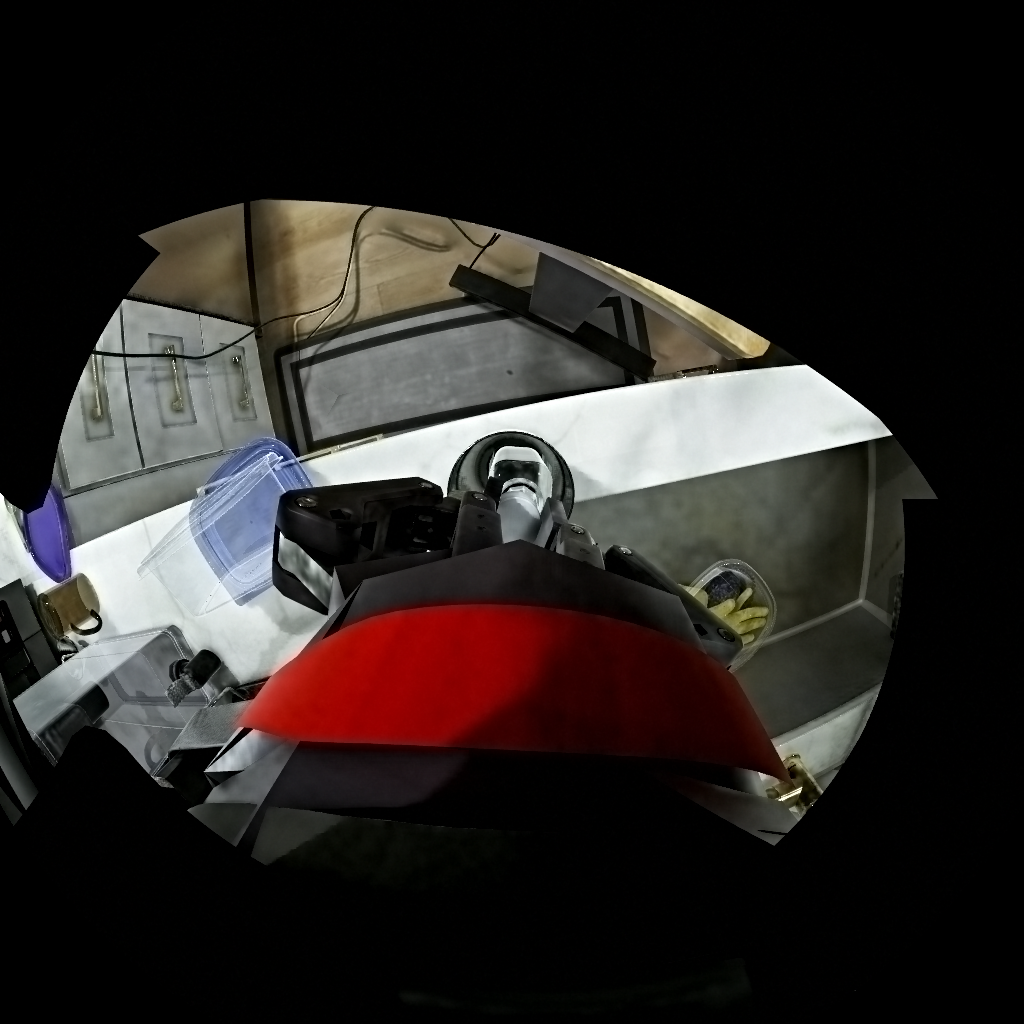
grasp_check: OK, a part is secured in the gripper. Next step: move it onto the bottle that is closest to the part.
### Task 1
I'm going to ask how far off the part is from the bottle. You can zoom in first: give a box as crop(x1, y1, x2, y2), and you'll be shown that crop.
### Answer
crop(470, 470, 570, 570)
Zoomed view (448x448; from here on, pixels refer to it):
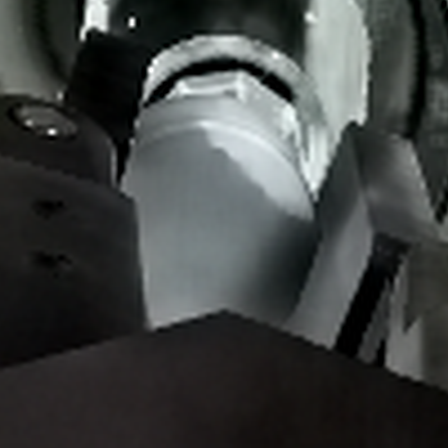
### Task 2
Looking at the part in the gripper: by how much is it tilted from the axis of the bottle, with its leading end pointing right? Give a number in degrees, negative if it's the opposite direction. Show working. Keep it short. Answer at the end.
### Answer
Leading end at (197, 201)
10 mm back along its center line: (198, 222)
If it were straight, that would be at (198, 227)
The difference has a component of 0.3 px right
At about 9.98 px/mm, that's 0.3 / 9.98 = 0.0 mm
Its back end leans asin(0.0 / 10) = 0° that way
Final answer: 0
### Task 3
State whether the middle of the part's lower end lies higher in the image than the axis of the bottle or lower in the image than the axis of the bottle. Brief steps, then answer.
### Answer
Leading end at (197, 201), bottle at (224, 170)
Gap along the axis ≈ 3.4 mm
Pushed straight on, it lands at (197, 192)
Its miss has a component of 22.4 px down in the image
Scale that way ≈ 9.04 px/mm
Offset = 22.4 / 9.04 = 2.5 mm
Final answer: Lower
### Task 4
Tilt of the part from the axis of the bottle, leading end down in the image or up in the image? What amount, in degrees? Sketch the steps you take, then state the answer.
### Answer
Leading end at (197, 201)
10 mm back along its center line: (198, 222)
If it were straight, that would be at (198, 227)
The difference has a component of 4.0 px up in the image
At about 9.6 px/mm, that's 4.0 / 9.6 = 0.4 mm
Its back end leans asin(0.4 / 10) = 2° that way, so its leading end points down in the image
Final answer: Down, 2 degrees
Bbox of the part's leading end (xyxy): [88, 93, 306, 306]
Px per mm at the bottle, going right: 9.3
